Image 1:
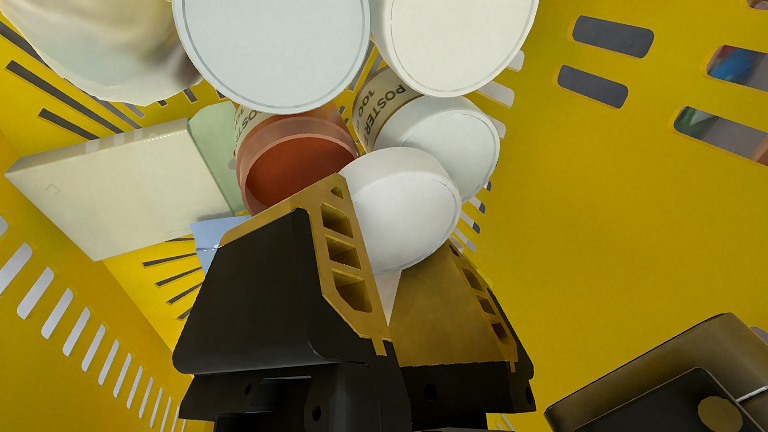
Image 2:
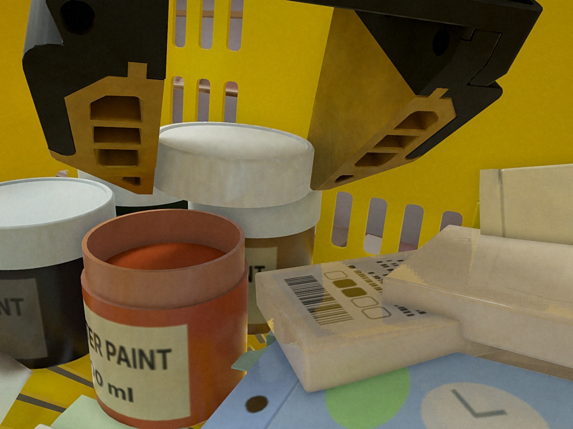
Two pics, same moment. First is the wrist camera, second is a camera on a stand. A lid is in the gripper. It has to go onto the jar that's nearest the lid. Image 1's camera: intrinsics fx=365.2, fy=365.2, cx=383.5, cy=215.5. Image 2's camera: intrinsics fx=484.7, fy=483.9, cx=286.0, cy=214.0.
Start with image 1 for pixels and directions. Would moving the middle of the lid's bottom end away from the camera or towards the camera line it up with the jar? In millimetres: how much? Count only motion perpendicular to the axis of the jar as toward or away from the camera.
Towards, 12.2 mm
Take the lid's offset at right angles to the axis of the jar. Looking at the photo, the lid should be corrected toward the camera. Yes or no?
Yes
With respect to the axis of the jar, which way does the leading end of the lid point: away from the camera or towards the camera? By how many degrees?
Towards, 3°
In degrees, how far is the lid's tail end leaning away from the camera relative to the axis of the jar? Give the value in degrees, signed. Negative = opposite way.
3
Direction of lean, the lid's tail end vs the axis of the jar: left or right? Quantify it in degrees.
Right, 1°
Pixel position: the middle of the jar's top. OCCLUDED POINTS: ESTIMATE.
[306, 189]
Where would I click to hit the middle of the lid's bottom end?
[383, 204]
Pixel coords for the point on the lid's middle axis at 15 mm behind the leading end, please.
[397, 230]
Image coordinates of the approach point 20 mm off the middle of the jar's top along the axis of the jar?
[315, 221]
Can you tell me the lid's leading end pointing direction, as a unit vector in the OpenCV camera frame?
[-0.33, -0.67, 0.66]
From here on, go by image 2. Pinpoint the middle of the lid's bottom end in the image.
[231, 180]
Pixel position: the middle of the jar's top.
[166, 235]
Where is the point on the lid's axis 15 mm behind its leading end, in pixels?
[234, 138]
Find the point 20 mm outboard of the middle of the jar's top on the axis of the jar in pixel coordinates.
[163, 173]
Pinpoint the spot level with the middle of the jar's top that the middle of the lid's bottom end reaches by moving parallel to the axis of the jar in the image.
[231, 212]
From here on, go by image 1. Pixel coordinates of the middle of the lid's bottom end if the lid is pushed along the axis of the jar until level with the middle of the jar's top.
[375, 187]
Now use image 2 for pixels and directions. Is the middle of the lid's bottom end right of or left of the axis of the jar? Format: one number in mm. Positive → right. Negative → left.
21.2
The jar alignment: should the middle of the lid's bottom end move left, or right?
Left
